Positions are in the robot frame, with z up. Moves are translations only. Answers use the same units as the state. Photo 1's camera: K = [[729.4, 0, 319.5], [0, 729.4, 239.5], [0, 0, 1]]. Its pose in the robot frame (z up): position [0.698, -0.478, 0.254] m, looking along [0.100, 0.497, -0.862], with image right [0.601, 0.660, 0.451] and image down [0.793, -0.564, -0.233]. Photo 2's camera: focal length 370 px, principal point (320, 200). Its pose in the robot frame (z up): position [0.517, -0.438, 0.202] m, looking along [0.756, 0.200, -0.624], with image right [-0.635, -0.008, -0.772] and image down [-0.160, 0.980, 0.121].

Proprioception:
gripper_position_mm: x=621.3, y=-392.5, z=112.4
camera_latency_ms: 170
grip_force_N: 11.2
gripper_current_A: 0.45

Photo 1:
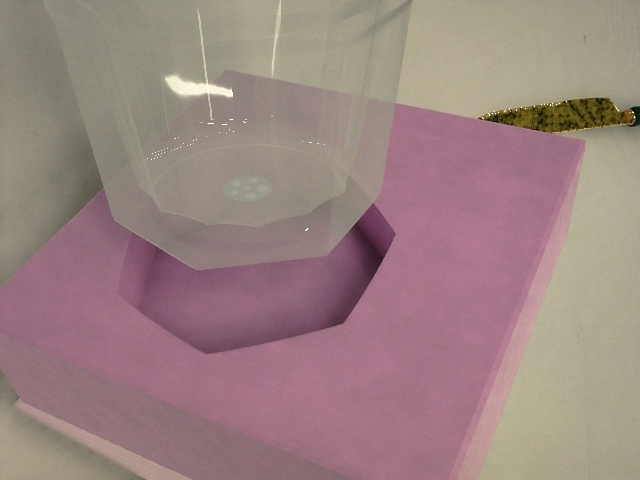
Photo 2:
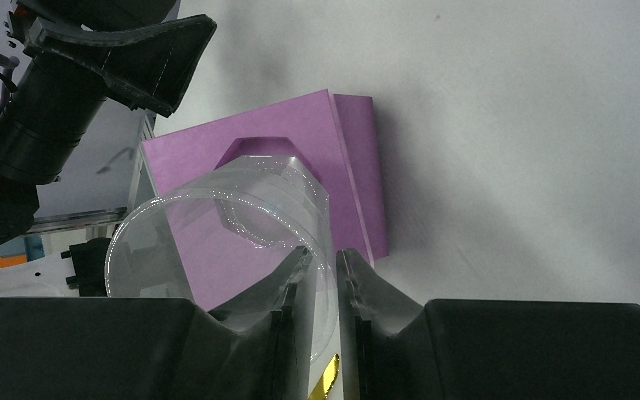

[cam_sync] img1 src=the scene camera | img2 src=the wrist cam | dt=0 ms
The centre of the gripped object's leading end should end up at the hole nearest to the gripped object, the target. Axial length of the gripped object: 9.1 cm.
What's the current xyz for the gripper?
x=621.3, y=-392.5, z=112.4
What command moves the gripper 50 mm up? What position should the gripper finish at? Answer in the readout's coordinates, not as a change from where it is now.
x=621.3, y=-392.5, z=162.4
